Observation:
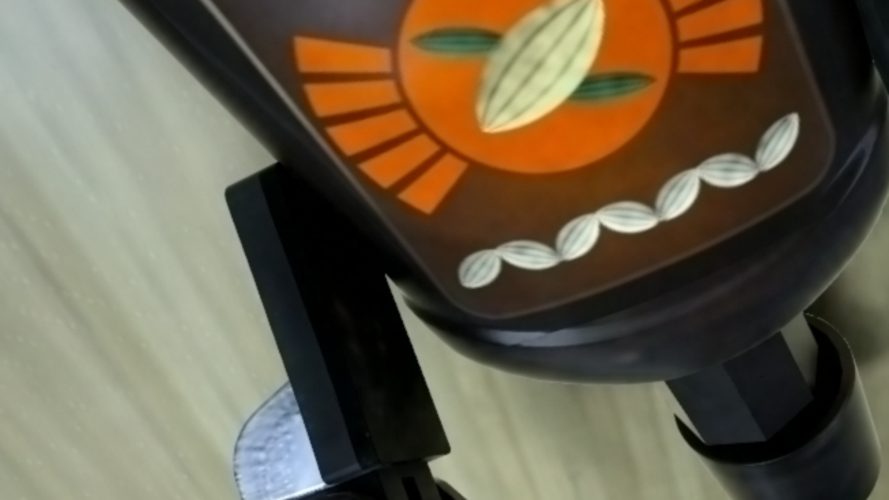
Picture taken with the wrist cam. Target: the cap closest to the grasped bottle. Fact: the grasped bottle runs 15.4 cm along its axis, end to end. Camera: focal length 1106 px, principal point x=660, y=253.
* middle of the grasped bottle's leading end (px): x=744, y=378
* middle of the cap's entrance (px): x=761, y=382
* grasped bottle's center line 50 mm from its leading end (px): x=624, y=169
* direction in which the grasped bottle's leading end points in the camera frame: [0.37, 0.63, 0.68]
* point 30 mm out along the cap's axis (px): x=699, y=262
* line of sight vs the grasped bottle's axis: 39 deg
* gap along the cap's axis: 3.2 mm
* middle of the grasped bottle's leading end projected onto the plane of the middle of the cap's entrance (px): x=750, y=390
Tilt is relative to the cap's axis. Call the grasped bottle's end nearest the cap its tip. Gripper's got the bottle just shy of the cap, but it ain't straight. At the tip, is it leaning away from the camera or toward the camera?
Away
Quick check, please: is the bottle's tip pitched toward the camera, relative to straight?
No
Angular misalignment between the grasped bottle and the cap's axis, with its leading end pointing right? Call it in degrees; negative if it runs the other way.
1
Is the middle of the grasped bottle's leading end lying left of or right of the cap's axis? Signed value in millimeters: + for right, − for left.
-2.1
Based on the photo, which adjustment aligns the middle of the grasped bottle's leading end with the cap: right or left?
right
